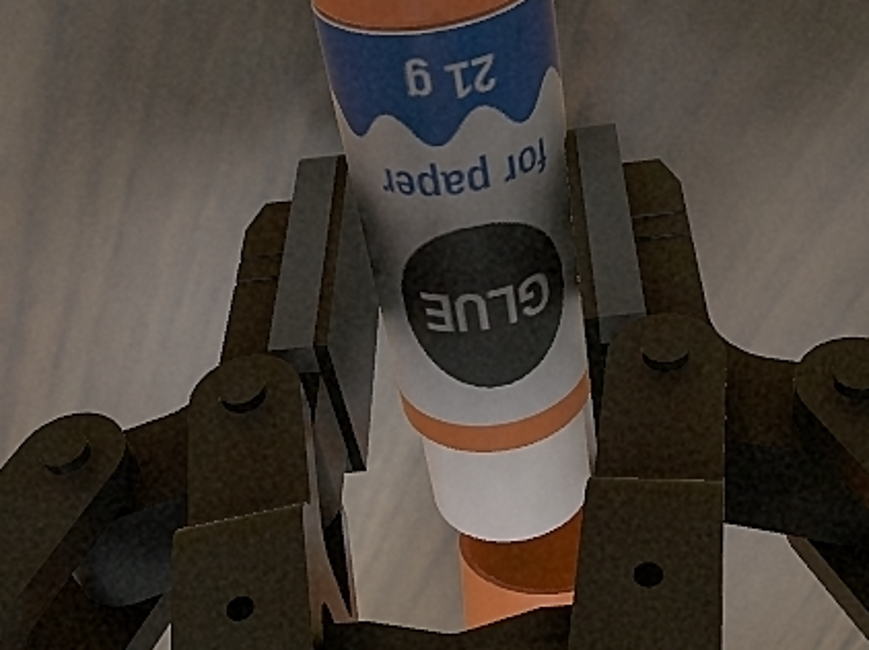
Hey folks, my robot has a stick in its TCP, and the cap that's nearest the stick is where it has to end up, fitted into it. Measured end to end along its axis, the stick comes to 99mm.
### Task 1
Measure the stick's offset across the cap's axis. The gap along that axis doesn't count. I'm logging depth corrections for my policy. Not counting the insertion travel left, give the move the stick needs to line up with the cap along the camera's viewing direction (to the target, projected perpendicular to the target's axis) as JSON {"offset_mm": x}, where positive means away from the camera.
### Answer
{"offset_mm": 2.8}
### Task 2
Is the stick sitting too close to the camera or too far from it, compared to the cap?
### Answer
Too close
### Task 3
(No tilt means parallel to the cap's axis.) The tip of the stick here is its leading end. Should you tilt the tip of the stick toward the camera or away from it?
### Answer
toward
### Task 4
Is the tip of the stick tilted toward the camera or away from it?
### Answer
away
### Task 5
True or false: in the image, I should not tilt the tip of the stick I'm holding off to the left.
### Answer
False
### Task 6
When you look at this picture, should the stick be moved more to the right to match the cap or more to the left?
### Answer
right
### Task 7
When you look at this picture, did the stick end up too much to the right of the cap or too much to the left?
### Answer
left
